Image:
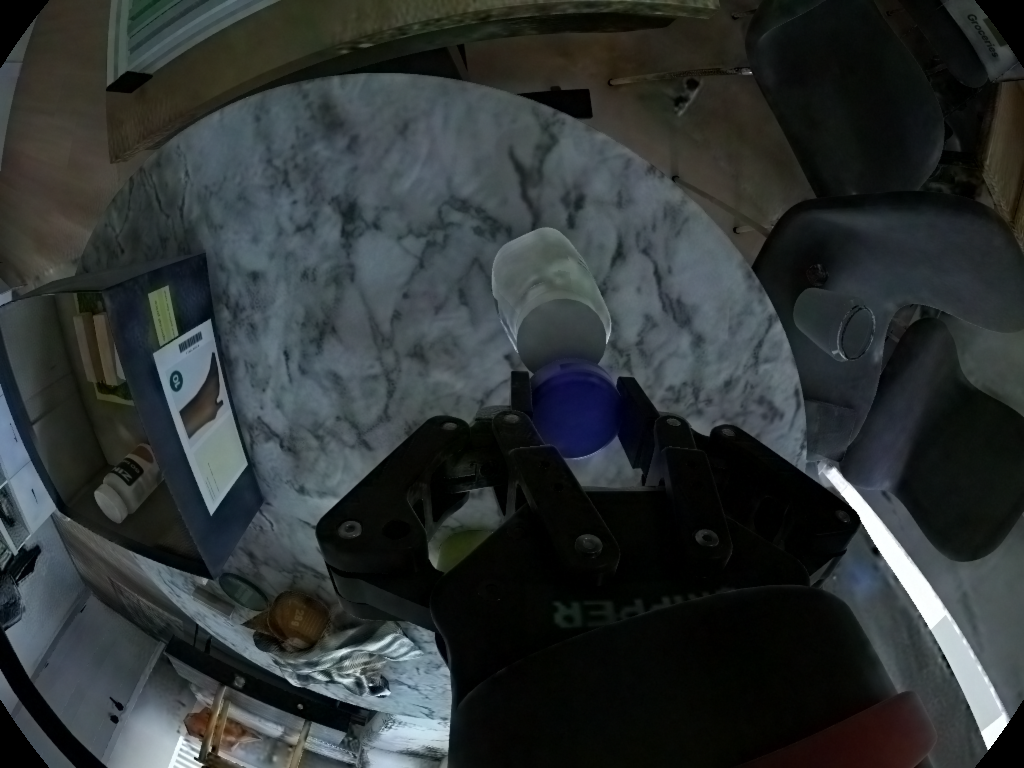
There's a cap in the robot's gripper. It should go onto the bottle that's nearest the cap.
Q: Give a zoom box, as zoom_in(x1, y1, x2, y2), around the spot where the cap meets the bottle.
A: zoom_in(430, 270, 700, 540)
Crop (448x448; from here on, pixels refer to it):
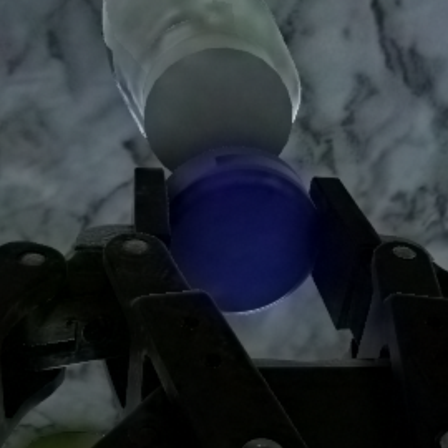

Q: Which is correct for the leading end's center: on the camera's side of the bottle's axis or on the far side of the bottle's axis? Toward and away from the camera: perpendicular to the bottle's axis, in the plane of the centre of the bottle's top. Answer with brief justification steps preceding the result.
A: Leading end at [231, 216], bottle at [219, 119]
Gap along the axis ≈ 2.8 mm
Pushed straight on, it lands at [230, 211]
Its miss has a component of 91.7 px away from the camera
Scale that way ≈ 3.65 px/mm
Offset = 91.7 / 3.65 = 25.1 mm
=> far side

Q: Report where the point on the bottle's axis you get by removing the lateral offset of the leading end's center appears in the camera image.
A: [220, 123]
